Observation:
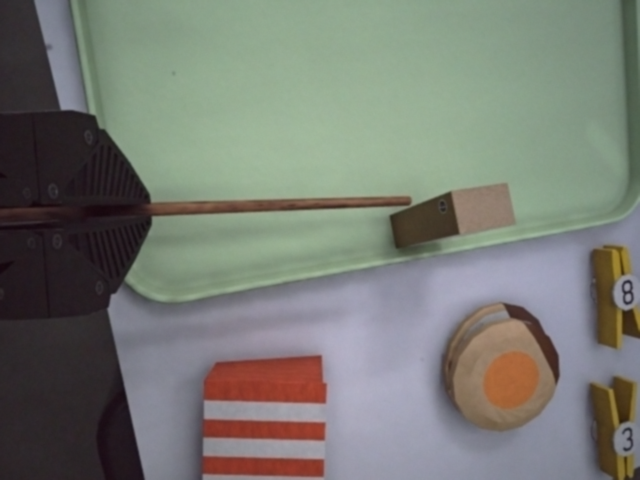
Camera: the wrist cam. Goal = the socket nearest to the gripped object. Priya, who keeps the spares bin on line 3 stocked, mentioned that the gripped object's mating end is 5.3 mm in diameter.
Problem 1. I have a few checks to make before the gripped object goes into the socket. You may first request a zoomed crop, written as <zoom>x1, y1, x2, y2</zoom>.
<zoom>350, 140, 460, 250</zoom>
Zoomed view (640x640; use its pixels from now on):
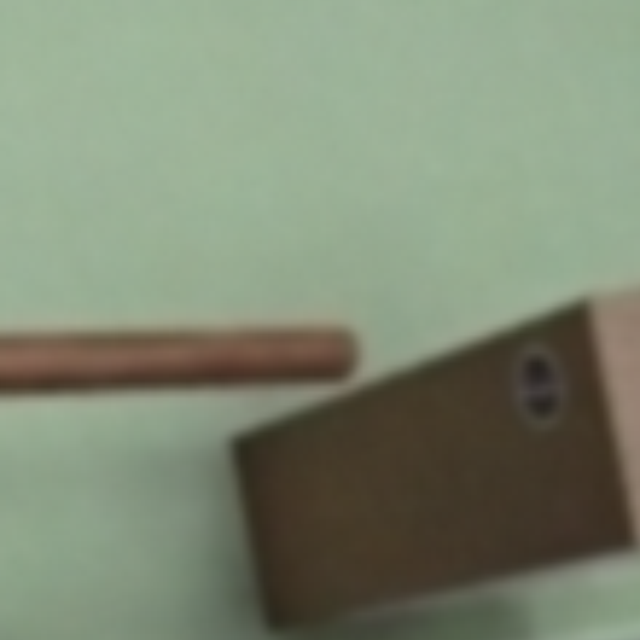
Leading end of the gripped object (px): (349, 354)
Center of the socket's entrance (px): (539, 387)
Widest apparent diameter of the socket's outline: 69 px
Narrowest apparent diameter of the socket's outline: 38 px
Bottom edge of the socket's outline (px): (543, 421)
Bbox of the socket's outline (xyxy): [519, 352, 558, 421]
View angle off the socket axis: 58°
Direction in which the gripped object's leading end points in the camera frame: [0.95, -0.06, 0.32]
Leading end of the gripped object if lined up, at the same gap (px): (402, 408)
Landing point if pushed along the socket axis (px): (482, 334)
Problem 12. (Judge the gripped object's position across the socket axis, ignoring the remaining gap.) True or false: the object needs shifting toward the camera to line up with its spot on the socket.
True
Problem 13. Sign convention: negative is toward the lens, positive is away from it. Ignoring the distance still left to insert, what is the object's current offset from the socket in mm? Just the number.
8
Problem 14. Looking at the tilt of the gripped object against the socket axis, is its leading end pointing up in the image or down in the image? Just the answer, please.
Down
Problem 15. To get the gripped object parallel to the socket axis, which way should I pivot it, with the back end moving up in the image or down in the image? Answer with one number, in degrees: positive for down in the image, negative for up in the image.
+6
